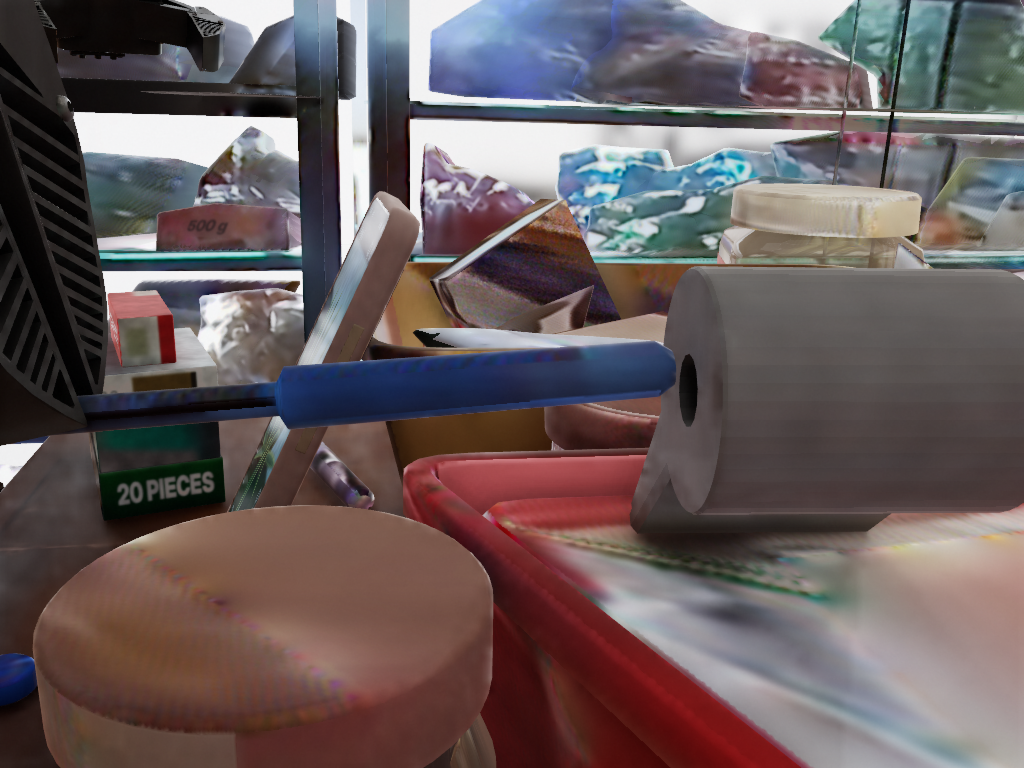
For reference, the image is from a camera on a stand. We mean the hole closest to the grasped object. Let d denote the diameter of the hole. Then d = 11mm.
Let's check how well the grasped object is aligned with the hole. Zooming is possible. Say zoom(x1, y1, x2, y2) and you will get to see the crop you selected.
zoom(440, 190, 820, 570)
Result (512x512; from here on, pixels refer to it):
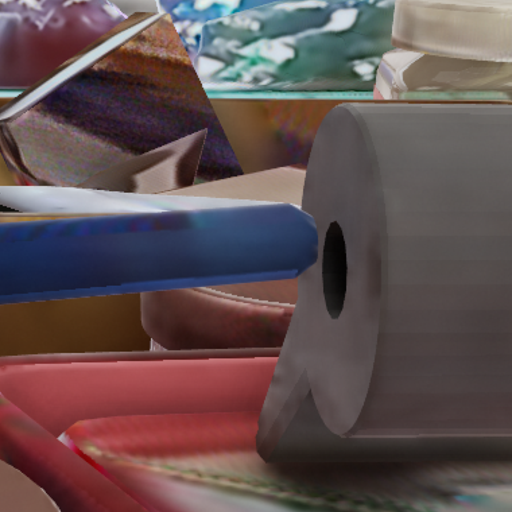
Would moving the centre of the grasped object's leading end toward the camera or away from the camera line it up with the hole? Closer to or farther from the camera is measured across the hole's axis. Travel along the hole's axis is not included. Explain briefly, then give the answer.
Leading end at (312, 239), hole at (334, 270)
Gap along the axis ≈ 4.4 mm
Pushed straight in, it lands at (354, 239)
Its miss has a component of 20.1 px toward the camera
Scale that way ≈ 2.42 px/mm
Offset = 20.1 / 2.42 = 8.3 mm
Final answer: away
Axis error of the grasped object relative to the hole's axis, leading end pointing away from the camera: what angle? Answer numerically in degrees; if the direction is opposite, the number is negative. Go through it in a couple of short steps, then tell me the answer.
If it were straight, the grasped object would be seen about 77° from end-on
It's seen about 77° from end-on
Its rear end leans 77 - 77 = 0°
Final answer: 0
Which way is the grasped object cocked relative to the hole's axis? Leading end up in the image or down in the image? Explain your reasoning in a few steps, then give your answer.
Leading end at (312, 239)
20 mm back along its center line: (121, 254)
If it were straight, that would be at (120, 238)
The difference has a component of 15.7 px down in the image
At about 9.73 px/mm, that's 15.7 / 9.73 = 1.6 mm
Its rear end leans asin(1.6 / 20) = 5° that way, so its leading end points up in the image
Final answer: up
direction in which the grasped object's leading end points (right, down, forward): [1.00, -0.08, 0.06]
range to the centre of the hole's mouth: 14.3 cm
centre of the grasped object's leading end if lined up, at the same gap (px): (294, 270)
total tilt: 5°
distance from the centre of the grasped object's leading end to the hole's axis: 9.0 mm
